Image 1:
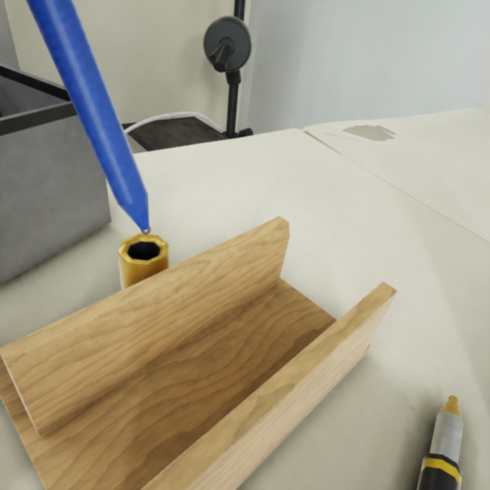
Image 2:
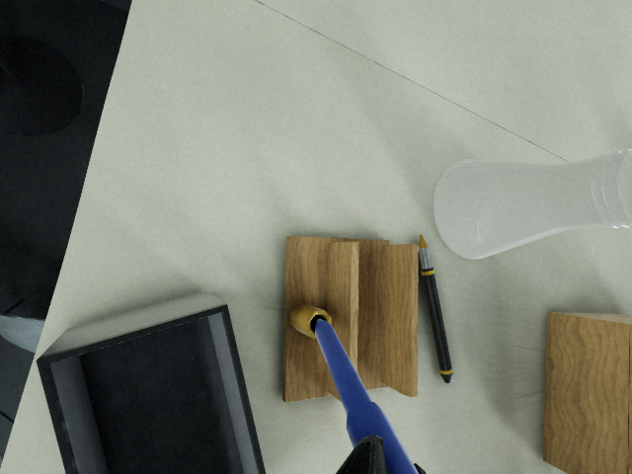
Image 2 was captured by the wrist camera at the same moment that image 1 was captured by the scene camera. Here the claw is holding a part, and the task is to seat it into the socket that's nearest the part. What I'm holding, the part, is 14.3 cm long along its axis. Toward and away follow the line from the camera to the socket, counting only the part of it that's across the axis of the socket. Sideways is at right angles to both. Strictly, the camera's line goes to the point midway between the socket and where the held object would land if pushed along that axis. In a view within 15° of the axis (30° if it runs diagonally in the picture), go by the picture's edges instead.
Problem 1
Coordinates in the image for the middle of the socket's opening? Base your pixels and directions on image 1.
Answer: (143,247)

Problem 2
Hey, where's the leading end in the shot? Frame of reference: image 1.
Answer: (147,233)

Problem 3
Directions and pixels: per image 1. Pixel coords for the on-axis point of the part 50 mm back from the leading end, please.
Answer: (87,90)

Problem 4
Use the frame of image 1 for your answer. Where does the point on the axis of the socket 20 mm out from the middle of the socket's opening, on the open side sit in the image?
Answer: (141,200)

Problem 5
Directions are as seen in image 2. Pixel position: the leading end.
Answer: (319,320)

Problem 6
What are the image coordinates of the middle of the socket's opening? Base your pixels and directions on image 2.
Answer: (319,324)

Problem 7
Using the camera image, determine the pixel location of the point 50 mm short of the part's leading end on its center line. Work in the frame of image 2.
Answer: (336,357)

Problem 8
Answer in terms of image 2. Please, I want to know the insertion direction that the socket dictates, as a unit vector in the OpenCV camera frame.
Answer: [-0.42, 0.04, 0.91]

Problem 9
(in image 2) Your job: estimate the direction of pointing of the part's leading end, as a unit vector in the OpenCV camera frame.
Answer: [-0.16, -0.14, 0.98]

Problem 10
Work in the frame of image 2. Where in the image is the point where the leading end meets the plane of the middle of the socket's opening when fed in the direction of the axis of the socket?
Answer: (316,319)

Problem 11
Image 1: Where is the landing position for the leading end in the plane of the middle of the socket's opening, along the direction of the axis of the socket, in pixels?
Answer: (148,242)

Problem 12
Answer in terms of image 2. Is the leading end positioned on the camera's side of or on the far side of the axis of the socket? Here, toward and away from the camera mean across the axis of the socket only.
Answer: Camera's side

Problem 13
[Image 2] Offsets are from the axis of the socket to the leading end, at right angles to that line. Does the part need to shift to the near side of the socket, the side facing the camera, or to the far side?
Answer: far

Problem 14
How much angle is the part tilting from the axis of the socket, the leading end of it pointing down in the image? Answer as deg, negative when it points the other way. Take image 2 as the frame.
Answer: -15.6

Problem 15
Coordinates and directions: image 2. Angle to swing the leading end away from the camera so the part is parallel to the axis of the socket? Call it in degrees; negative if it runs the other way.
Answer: -10.6

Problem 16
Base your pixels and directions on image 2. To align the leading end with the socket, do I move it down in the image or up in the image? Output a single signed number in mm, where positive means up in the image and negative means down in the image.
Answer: -2.0

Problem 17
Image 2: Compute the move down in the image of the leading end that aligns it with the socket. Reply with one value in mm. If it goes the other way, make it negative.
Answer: 2.0

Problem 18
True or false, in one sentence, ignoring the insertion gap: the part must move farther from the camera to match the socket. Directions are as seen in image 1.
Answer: False, it must not move farther from the camera.

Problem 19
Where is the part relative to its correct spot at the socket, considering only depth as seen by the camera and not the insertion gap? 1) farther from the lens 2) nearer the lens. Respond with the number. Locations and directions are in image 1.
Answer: 1
